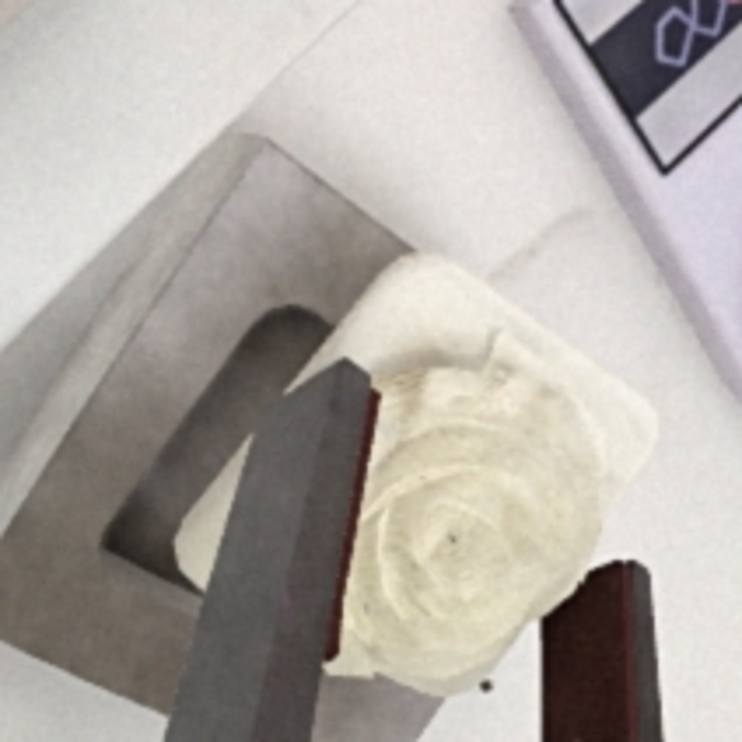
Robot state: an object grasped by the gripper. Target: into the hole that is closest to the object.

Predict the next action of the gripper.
Tilt the object's rear end 4.5° to the right and 2.8° toward the top of the picture, pivoting on its leading end. Shift the object 5.0 mm to the left and 19.0 mm toward the bottom of the picture. Then push it straight in.
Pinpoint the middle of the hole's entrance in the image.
(307, 499)
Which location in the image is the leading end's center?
(430, 486)
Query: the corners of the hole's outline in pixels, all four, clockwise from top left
(270, 275), (507, 434), (345, 684), (83, 562)
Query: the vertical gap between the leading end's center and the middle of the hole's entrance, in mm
46.6 mm
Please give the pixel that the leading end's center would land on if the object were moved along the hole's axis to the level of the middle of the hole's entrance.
(327, 407)
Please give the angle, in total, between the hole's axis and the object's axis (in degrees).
5.3°
